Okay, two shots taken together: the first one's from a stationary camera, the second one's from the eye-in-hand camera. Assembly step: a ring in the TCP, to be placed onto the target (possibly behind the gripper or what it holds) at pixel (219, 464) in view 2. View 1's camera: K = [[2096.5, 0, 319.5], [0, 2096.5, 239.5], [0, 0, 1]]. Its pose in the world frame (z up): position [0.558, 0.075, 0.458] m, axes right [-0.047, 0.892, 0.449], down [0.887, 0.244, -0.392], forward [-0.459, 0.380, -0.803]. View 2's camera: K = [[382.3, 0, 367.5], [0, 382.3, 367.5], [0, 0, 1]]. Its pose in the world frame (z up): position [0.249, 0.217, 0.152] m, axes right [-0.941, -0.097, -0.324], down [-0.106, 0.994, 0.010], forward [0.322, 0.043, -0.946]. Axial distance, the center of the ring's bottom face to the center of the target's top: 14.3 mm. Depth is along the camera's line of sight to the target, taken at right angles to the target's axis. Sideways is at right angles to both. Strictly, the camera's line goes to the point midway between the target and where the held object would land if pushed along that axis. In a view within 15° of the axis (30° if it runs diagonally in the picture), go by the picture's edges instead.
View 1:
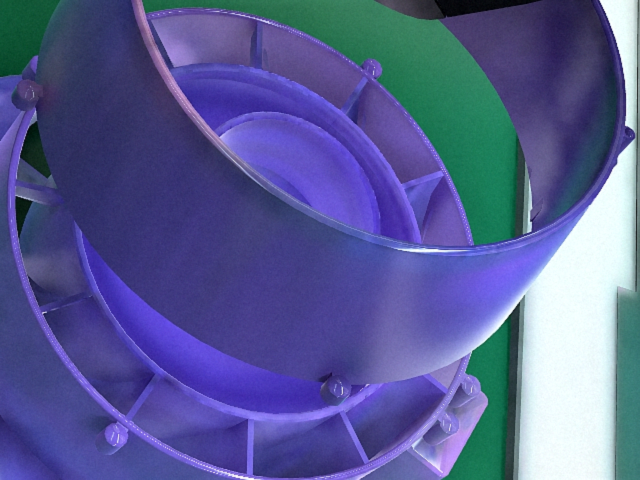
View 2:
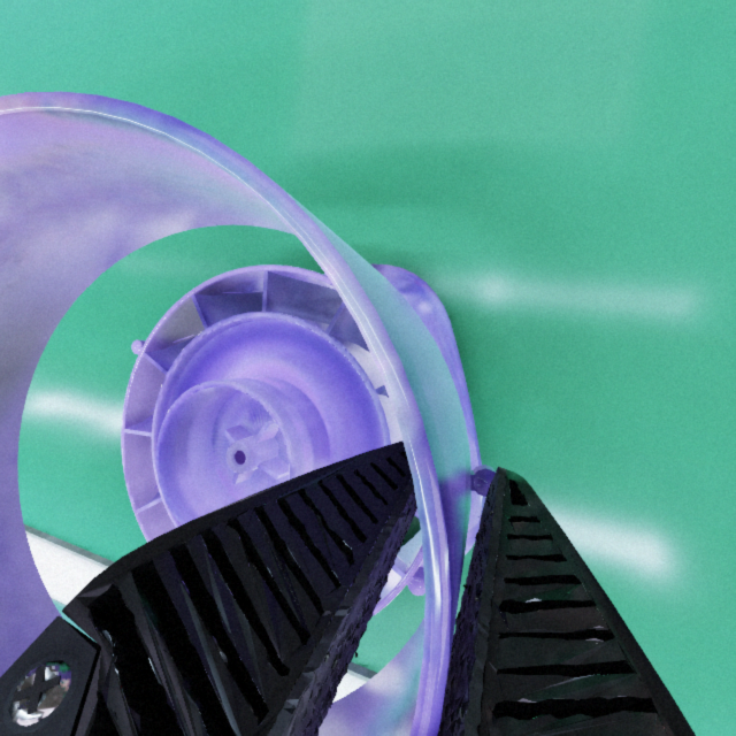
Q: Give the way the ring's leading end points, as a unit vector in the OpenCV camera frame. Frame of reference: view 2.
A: [0.20, 0.04, 0.98]
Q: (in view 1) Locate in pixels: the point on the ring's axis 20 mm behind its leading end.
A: (332, 92)
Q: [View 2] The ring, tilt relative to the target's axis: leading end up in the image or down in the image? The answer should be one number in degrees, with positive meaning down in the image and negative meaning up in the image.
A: 0.0
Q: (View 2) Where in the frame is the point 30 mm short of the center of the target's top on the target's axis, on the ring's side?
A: (125, 498)
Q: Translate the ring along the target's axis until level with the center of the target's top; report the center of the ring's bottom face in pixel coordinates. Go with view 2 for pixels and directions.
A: (246, 453)
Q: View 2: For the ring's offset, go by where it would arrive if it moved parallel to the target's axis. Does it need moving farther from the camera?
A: Yes.
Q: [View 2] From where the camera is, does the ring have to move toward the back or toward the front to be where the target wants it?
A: back
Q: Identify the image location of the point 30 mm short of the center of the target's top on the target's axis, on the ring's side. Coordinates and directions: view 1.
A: (347, 151)
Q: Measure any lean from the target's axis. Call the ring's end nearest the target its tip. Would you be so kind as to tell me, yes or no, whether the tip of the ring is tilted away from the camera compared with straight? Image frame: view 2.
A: Yes
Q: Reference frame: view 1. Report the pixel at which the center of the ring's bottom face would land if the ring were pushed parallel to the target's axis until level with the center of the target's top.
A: (271, 167)
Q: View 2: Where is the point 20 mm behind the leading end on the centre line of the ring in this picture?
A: (150, 487)
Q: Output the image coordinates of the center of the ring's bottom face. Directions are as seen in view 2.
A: (211, 465)
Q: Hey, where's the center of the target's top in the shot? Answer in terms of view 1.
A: (288, 205)
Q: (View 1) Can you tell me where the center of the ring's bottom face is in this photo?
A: (298, 141)
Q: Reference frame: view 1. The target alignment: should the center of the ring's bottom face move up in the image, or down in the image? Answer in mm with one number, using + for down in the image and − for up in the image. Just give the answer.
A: 9
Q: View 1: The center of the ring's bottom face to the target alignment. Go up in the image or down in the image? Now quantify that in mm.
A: 9 mm down
